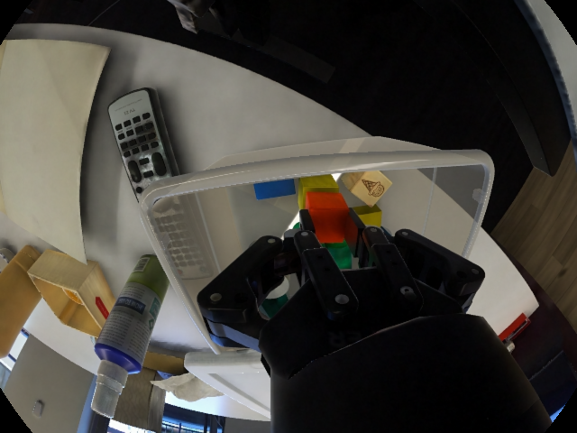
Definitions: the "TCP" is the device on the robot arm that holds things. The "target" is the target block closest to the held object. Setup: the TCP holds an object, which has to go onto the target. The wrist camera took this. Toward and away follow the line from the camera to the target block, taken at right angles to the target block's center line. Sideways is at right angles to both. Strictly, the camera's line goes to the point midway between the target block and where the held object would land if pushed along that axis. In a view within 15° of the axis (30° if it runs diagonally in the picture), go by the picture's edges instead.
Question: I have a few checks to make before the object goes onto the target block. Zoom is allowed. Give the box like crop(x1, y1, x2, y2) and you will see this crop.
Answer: crop(280, 170, 380, 270)
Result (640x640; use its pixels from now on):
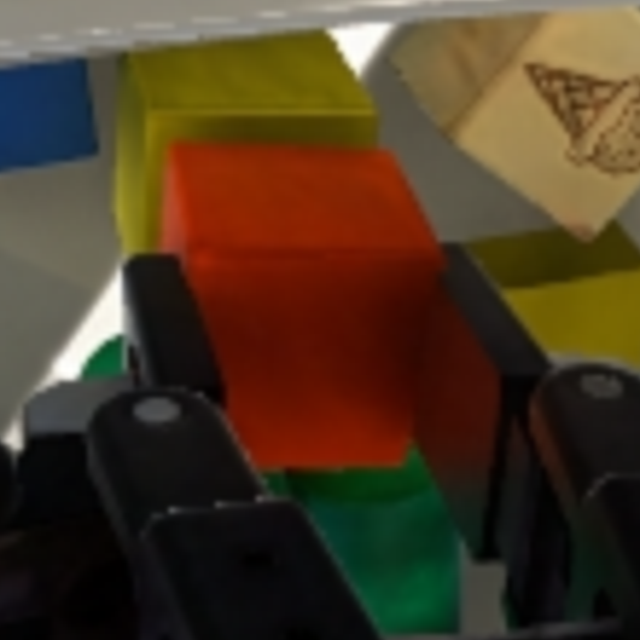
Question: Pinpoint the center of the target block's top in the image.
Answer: (259, 216)
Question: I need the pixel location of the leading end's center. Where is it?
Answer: (269, 246)
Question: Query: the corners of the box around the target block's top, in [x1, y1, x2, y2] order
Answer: [138, 110, 385, 318]
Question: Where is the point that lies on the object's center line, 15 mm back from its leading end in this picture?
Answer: (291, 307)
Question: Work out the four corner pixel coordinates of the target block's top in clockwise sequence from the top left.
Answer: (145, 113), (385, 110), (361, 310), (138, 318)
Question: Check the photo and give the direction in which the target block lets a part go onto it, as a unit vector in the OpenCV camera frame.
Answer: [-0.07, -0.51, 0.86]
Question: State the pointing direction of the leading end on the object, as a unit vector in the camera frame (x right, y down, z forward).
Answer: [-0.06, -0.52, 0.85]
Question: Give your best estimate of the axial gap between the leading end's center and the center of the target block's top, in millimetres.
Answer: 4.2
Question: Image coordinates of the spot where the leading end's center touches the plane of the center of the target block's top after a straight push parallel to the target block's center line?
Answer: (262, 231)
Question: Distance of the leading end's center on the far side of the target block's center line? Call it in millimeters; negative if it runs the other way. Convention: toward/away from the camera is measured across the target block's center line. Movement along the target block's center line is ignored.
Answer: 2.2
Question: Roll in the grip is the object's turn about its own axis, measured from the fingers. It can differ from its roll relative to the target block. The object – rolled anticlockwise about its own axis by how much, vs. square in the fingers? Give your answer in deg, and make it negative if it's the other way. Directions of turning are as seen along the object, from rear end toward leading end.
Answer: -3.3
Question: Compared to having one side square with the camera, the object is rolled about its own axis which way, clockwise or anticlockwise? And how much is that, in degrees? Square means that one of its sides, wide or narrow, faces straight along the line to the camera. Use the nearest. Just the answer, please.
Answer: 24.2 deg clockwise
